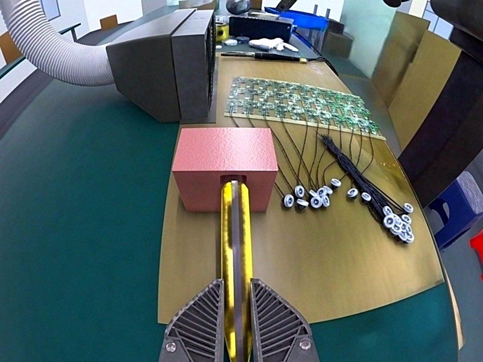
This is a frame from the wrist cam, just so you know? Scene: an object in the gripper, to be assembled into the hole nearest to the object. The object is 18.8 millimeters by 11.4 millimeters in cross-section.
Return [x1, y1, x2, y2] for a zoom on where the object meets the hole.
[160, 120, 310, 270]
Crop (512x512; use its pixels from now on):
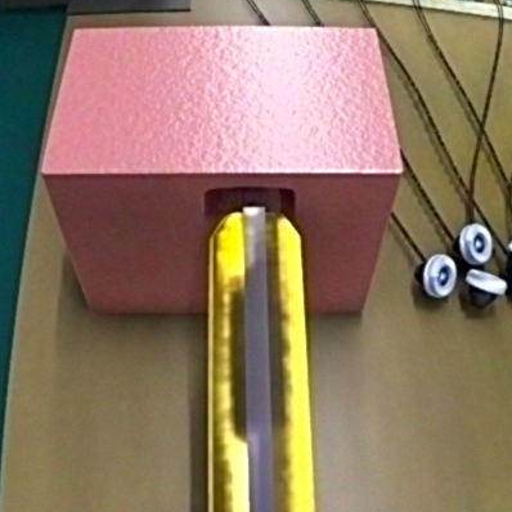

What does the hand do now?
Swing the object's rear end 4.3° toward the camera, pivoting on its leading end. Twist it 2.1° clockwise, as seen from its rear end. Shift the object 5.0 mm away from the camera. Then guide it straight in.
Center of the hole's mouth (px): [250, 206]
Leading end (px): [254, 222]
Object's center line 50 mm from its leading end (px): [260, 452]
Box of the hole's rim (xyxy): [201, 186, 298, 224]
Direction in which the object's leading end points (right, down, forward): [-0.03, -0.85, 0.53]
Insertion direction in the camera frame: [-0.03, -0.80, 0.59]
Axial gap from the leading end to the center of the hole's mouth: 8.0 mm
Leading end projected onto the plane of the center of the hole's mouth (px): [254, 192]
